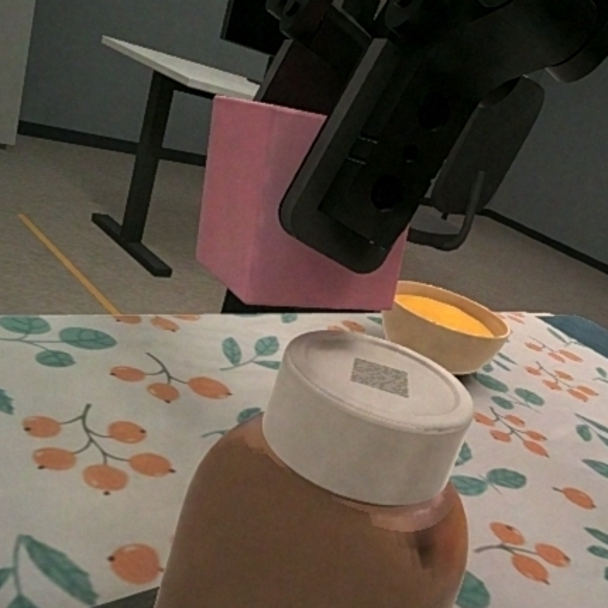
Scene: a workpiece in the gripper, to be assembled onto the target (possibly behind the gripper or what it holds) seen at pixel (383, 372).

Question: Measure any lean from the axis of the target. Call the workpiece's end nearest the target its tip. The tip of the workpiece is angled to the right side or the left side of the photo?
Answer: It is angled to the right side.

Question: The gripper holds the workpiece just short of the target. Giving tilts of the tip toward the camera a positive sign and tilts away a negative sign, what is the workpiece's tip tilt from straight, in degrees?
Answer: +4°

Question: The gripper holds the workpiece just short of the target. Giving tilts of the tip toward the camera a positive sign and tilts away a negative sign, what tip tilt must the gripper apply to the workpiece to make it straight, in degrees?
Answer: -4°

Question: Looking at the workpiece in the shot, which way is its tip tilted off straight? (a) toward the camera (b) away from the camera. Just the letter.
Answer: a

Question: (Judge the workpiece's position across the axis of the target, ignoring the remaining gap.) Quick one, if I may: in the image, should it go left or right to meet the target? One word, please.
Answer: right

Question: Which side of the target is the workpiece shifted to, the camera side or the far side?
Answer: The far side, 15 mm.

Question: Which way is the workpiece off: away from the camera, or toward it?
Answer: away

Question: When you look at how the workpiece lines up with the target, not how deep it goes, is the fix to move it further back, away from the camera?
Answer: No
